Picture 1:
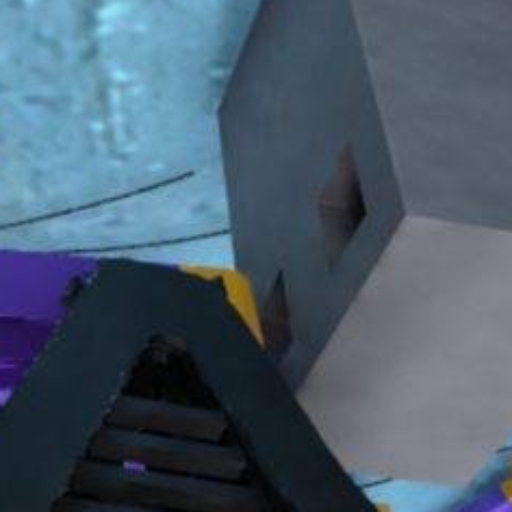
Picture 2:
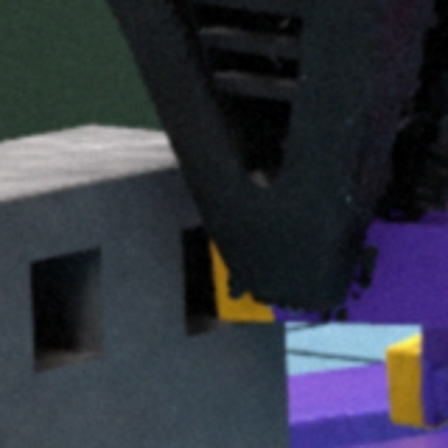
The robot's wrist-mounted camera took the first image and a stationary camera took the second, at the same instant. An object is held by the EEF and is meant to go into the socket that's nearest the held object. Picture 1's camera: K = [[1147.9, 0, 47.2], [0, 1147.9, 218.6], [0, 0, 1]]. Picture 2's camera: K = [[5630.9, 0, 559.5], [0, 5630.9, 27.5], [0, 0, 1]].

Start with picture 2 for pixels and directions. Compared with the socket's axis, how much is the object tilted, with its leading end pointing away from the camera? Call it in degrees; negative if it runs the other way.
1.1
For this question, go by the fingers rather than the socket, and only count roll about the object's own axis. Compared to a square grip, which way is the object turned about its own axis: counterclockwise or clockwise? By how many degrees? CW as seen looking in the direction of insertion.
clockwise, 0.1 degrees
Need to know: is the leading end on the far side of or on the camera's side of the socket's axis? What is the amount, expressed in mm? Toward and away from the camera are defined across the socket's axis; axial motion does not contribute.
camera's side, 2.7 mm
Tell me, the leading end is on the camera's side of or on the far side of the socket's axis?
camera's side
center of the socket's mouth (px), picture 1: (273,329)
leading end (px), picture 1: (256,327)
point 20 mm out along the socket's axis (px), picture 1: (127,308)
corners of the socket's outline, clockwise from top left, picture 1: (281,268), (292,341), (264,390), (255,318)
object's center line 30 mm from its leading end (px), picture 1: (30,308)
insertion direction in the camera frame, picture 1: [0.98, 0.15, 0.12]
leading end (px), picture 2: (224,264)
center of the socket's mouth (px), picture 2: (217,276)
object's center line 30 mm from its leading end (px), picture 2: (428,268)
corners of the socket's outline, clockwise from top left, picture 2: (181,229), (248,215), (252,321), (185,337)
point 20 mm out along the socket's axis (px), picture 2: (351,291)
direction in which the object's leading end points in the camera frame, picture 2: [-0.77, 0.01, 0.64]
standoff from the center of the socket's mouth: 3.4 mm
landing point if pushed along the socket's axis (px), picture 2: (202,261)
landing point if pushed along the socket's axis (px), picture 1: (280,330)
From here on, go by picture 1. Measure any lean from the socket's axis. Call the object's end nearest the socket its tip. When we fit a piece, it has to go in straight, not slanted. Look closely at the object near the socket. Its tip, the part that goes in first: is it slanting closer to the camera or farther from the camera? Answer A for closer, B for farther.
B
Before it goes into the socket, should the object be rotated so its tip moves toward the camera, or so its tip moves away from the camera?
It should be rotated so its tip moves toward the camera.
